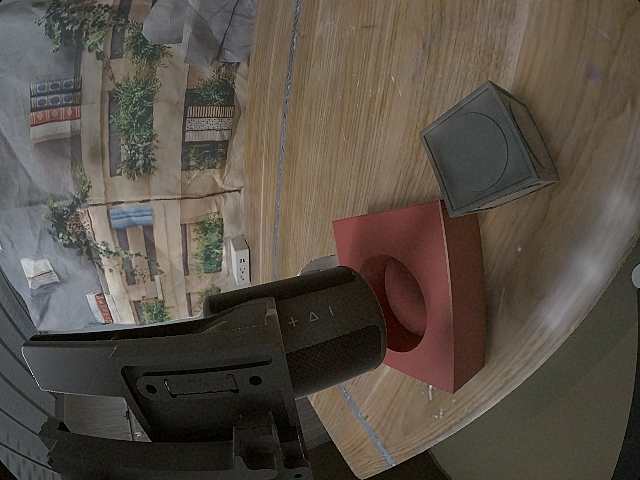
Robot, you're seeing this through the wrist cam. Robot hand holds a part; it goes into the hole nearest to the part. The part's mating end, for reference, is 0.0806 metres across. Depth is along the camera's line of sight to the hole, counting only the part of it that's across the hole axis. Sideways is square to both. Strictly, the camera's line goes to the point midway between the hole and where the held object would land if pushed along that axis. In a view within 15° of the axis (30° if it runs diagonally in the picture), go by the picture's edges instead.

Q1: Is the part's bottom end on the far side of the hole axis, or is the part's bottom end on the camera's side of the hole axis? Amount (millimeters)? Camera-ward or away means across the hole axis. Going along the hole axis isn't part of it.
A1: 4.0 mm to the camera's side
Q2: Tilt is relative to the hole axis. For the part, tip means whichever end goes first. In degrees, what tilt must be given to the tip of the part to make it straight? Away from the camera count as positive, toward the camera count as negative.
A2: +4°
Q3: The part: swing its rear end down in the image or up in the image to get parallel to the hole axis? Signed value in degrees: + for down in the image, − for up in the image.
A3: 2
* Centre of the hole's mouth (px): [387, 304]
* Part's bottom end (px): [356, 317]
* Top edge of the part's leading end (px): [339, 268]
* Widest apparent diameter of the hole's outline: 103 px
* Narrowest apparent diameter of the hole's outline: 64 px
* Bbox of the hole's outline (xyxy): [356, 253, 426, 352]
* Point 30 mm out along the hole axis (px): [357, 316]
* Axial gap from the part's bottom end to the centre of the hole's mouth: 33.6 mm
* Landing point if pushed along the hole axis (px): [390, 304]
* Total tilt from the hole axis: 5°
